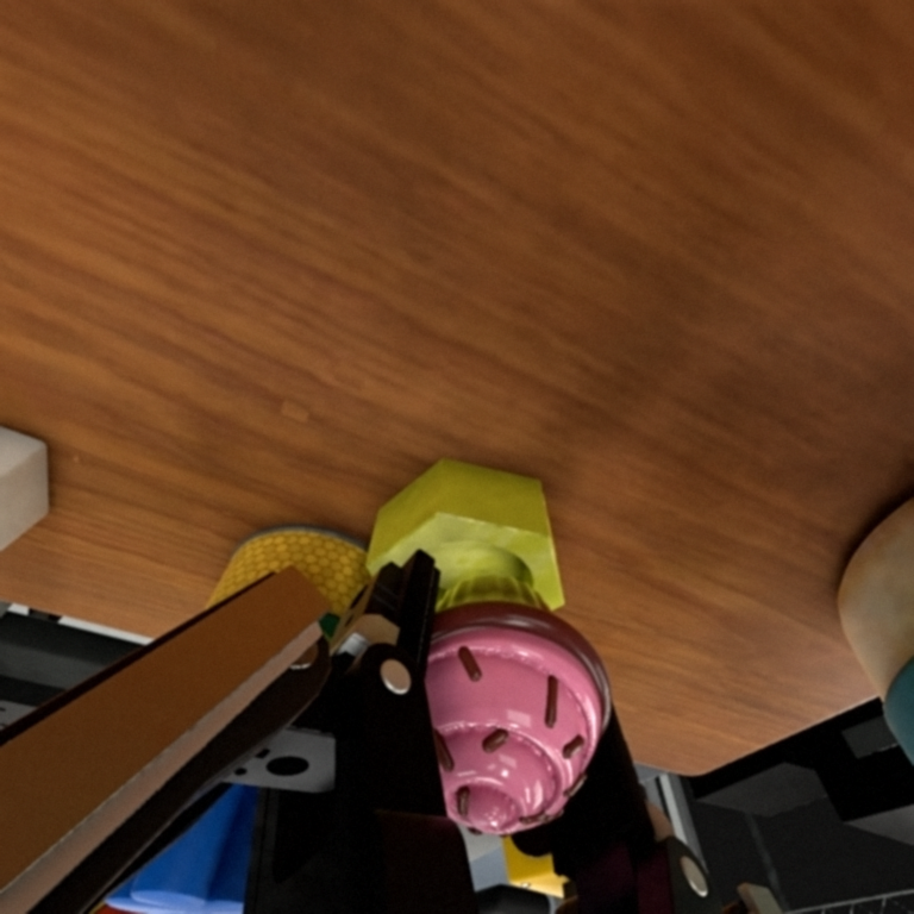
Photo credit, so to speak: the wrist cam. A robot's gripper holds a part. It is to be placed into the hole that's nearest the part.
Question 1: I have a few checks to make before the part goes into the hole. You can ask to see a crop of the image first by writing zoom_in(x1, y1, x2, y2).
zoom_in(210, 354, 770, 914)
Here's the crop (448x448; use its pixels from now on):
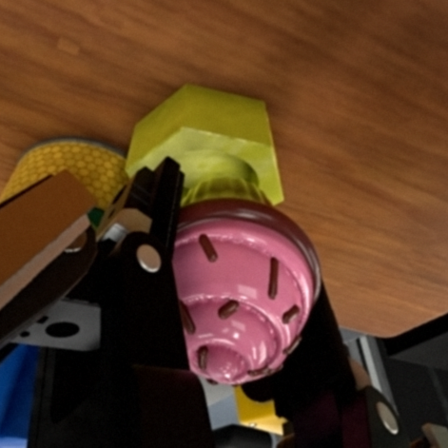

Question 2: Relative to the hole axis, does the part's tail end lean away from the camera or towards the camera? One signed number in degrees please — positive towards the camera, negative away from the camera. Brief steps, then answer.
If it were straight, the part would be seen about 57° from end-on
It's seen about 39° from end-on
Its tail end leans 57 - 39 = 18° towards the camera, so its leading end points away from the camera
Answer: 18
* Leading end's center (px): (226, 215)
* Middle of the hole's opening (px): (206, 186)
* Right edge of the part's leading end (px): (274, 216)
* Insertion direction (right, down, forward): [0.03, -0.60, 0.80]
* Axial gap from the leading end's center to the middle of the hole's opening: 12.6 mm
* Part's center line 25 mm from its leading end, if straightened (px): (228, 289)
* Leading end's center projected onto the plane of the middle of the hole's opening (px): (225, 185)
